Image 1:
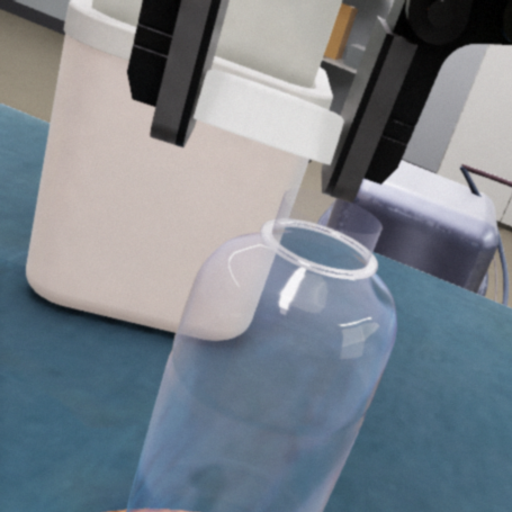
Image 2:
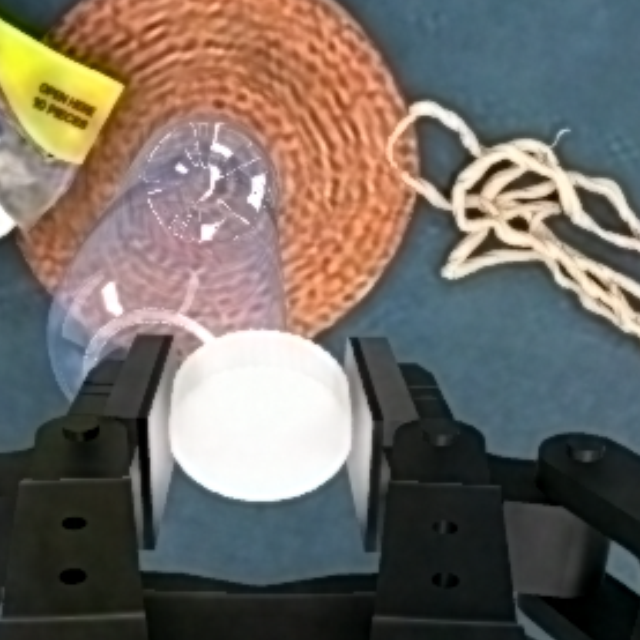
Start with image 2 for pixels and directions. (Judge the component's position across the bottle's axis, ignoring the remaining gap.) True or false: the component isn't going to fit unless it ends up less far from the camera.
False
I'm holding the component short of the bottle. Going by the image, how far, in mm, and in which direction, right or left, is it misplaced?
20 mm, right
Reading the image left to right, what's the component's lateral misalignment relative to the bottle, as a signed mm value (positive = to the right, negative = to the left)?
+20 mm
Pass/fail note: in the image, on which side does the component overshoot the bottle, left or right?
Right
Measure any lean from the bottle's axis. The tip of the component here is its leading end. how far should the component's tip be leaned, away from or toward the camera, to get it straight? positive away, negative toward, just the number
+12°
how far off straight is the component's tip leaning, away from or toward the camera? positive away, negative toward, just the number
-12°
